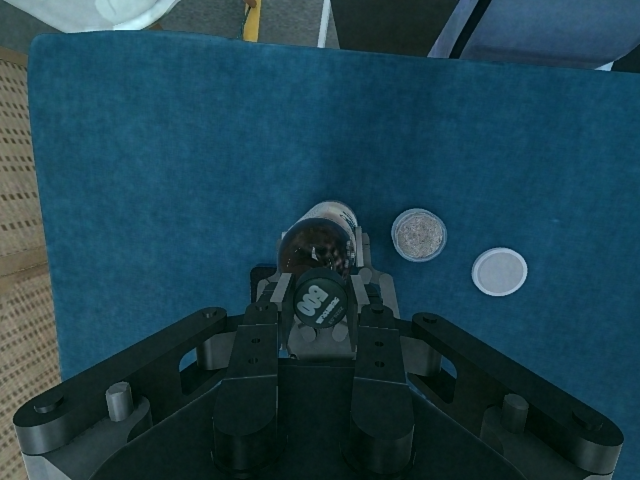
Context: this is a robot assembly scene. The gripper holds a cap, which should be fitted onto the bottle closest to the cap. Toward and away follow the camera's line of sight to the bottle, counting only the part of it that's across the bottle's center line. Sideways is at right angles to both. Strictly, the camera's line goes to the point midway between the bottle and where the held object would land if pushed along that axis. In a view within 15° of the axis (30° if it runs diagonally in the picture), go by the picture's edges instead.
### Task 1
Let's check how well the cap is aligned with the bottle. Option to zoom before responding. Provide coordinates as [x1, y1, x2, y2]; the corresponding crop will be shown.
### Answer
[260, 200, 420, 360]
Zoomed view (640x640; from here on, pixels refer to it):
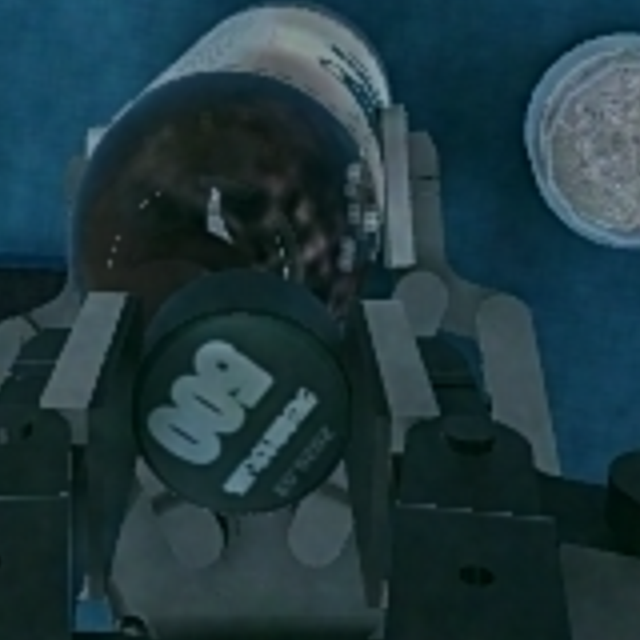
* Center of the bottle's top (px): (173, 327)
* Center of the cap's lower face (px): (243, 365)
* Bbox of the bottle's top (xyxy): [102, 258, 245, 394]
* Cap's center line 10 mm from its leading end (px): (242, 398)
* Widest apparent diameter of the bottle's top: 146 px
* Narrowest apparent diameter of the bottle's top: 133 px
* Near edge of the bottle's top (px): (200, 264)
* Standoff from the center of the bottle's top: 32.7 mm
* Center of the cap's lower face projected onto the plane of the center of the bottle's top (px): (271, 283)
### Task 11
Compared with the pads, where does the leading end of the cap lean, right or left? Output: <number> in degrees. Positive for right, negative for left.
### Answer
-0.1
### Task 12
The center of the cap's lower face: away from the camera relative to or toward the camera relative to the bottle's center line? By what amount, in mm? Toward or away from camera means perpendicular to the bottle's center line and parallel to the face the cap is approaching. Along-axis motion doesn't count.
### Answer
14.0 mm toward
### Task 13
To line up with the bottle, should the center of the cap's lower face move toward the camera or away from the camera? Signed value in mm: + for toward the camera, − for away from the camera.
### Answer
-14.0
